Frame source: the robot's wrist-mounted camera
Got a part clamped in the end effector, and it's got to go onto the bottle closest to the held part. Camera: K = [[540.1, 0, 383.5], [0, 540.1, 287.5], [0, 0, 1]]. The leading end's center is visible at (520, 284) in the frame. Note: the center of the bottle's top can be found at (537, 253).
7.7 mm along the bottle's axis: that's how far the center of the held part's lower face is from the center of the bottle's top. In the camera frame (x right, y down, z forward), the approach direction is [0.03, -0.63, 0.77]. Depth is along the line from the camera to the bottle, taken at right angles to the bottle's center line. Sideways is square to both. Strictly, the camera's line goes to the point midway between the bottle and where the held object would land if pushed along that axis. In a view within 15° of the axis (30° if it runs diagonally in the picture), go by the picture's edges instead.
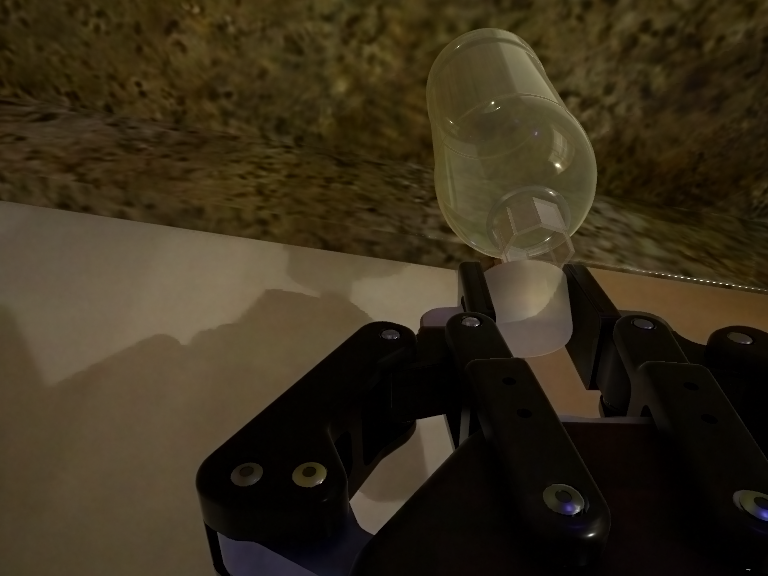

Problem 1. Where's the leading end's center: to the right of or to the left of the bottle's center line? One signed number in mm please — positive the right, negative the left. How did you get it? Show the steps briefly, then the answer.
Leading end at (520, 284), bottle at (537, 253)
Gap along the axis ≈ 7.7 mm
Pushed straight on, it lands at (516, 269)
Its miss has a component of 25.6 px to the left
Scale that way ≈ 3.25 px/mm
Offset = 25.6 / 3.25 = 7.9 mm
=> -7.9
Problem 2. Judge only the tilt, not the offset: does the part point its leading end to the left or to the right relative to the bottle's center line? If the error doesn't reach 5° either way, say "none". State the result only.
Right
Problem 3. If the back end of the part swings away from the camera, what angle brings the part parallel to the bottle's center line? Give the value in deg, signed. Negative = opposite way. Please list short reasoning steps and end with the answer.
Leading end at (520, 284)
10 mm back along its center line: (522, 313)
If it were straight, that would be at (525, 306)
The difference has a component of 7.2 px further from the camera
At about 2.46 px/mm, that's 7.2 / 2.46 = 2.9 mm
Its back end leans asin(2.9 / 10) = 17° that way, so its leading end points nearer to the camera
=> -17
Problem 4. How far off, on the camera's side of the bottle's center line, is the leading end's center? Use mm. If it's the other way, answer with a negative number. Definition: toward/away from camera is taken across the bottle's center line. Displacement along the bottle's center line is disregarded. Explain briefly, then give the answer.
Leading end at (520, 284), bottle at (537, 253)
Gap along the axis ≈ 7.7 mm
Pushed straight on, it lands at (516, 269)
Its miss has a component of 9.5 px further from the camera
Scale that way ≈ 2.46 px/mm
Offset = 9.5 / 2.46 = 3.9 mm
=> -3.9
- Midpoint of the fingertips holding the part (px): (517, 290)
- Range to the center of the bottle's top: 17.7 cm
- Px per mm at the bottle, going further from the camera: 2.5
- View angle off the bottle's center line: 38°
